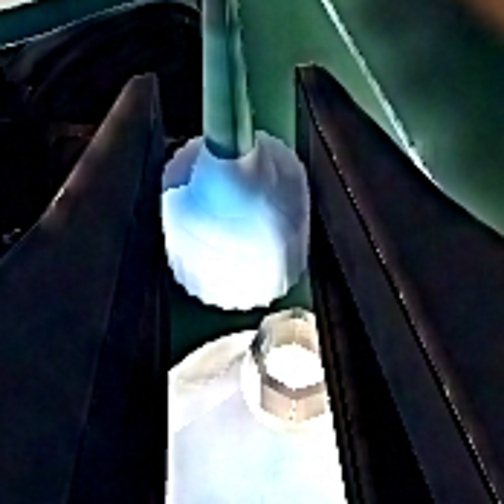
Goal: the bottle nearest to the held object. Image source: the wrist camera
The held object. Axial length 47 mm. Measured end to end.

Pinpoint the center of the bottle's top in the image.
(296,352)
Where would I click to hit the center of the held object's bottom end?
(237,240)
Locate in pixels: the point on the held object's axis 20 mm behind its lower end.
(228,127)
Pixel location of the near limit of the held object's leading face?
(228,312)
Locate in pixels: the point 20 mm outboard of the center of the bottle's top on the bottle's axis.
(306,276)
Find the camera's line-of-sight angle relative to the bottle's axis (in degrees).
24.9 degrees
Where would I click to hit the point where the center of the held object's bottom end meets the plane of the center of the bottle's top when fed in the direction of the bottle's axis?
(231,379)
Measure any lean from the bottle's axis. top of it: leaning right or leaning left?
left
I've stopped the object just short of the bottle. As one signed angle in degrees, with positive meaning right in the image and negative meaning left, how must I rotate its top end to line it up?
4.0°
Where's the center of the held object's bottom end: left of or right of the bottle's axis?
Left
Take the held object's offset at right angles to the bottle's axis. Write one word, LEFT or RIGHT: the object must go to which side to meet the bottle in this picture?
RIGHT
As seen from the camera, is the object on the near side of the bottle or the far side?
near
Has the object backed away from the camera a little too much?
No
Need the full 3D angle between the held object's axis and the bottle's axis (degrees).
4.1 degrees
